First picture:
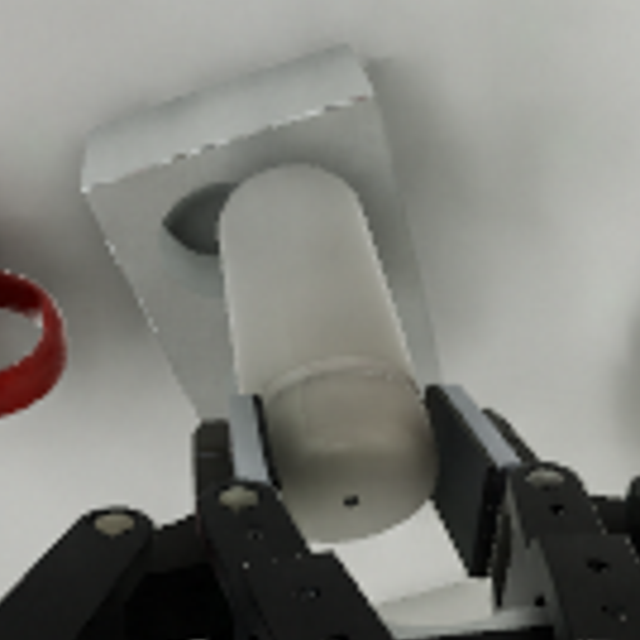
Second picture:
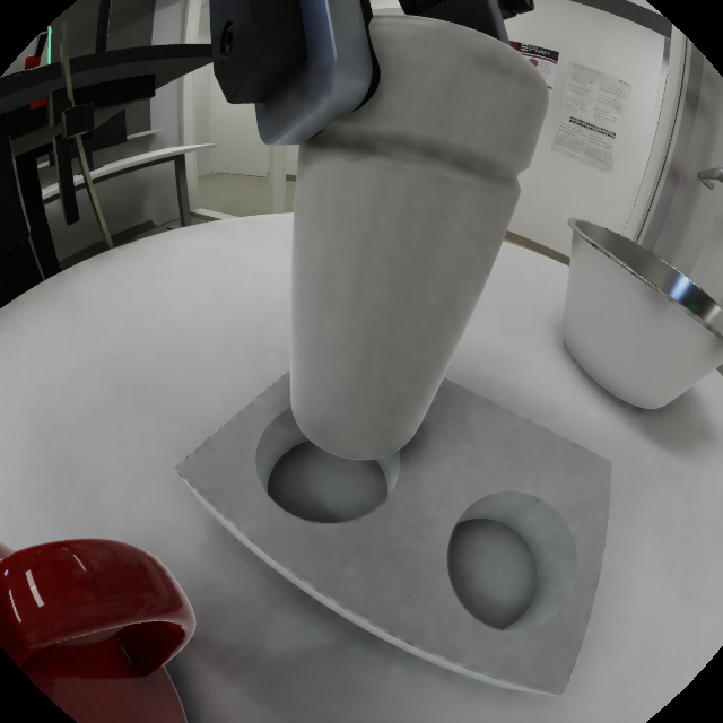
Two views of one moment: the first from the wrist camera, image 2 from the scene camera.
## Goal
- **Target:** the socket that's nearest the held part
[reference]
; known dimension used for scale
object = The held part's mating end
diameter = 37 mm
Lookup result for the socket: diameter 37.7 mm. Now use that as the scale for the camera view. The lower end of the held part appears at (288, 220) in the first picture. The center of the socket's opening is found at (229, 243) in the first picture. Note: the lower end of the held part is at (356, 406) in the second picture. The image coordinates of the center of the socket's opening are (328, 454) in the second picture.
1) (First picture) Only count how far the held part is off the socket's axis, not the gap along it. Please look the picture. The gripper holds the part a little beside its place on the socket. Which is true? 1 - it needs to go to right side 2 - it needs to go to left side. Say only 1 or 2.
2
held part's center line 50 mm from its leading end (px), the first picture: (320, 362)
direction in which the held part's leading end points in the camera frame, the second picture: [-0.15, 0.71, 0.69]
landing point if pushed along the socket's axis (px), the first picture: (287, 216)
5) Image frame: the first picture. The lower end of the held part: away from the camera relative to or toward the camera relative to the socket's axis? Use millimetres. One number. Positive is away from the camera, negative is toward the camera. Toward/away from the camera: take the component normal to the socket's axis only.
-5
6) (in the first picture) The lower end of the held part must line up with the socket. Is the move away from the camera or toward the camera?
away
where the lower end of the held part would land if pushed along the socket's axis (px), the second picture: (355, 409)
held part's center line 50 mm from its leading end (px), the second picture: (393, 239)
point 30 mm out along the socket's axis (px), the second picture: (329, 370)
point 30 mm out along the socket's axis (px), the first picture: (238, 316)
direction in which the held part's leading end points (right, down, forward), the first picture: [-0.06, -0.71, 0.70]
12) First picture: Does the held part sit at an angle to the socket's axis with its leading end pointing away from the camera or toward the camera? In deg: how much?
toward, 4 degrees
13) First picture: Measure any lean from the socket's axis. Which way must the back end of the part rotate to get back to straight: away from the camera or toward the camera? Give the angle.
Toward the camera, 4°
